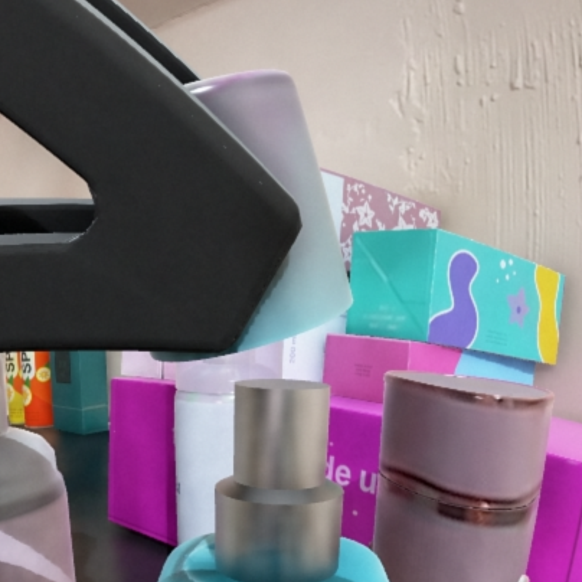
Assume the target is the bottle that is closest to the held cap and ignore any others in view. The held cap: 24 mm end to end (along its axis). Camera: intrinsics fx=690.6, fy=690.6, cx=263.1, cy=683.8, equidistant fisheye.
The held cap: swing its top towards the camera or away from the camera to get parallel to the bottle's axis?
away

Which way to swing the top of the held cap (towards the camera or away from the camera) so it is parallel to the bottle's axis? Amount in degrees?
away, 12.7 degrees

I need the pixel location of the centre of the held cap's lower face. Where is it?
(250, 321)

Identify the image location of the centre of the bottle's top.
(282, 383)

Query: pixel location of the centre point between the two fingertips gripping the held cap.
(277, 263)

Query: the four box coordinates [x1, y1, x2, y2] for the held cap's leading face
[150, 290, 353, 362]

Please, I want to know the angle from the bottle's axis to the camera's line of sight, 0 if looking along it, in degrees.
83.4 degrees

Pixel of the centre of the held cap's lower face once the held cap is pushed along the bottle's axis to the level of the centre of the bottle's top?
(249, 383)
